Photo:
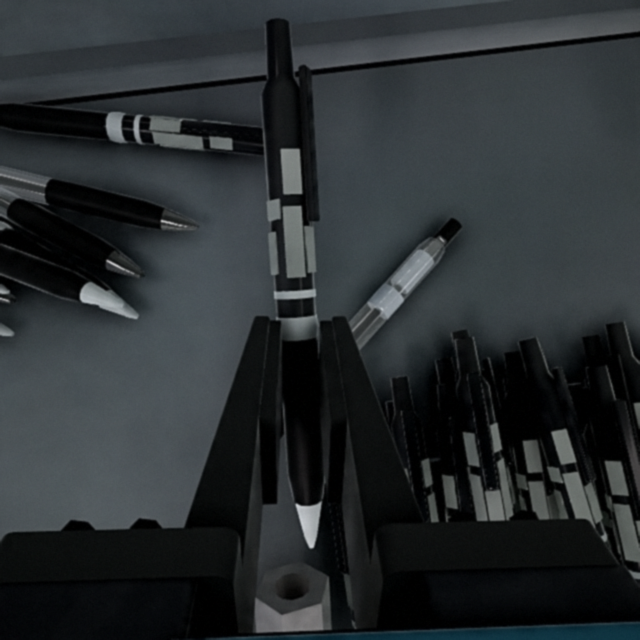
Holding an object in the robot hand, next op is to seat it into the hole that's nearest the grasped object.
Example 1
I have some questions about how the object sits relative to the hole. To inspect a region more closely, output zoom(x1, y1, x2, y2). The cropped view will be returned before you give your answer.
zoom(160, 330, 470, 640)
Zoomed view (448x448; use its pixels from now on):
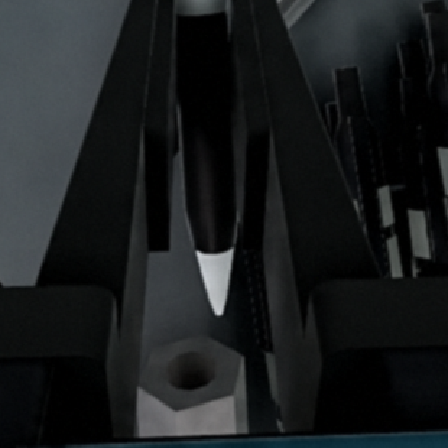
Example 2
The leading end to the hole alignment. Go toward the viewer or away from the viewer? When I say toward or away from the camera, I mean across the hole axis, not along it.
away
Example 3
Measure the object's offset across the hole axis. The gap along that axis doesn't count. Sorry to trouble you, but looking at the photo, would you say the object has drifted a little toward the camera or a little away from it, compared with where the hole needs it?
toward
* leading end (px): (218, 313)
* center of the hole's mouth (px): (191, 370)
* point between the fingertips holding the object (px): (203, 36)
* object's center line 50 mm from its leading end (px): (203, 72)
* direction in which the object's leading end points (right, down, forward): [0.06, 0.99, 0.12]
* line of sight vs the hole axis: 52.9°
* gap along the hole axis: 17.2 mm
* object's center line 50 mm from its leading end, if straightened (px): (205, 71)
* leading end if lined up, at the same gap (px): (186, 295)
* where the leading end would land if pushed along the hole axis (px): (223, 391)
